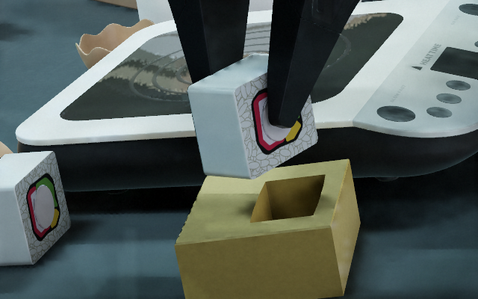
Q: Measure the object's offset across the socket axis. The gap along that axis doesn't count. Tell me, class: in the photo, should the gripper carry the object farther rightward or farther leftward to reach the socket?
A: It should carry it farther rightward.

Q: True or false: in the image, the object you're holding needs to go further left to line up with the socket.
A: False
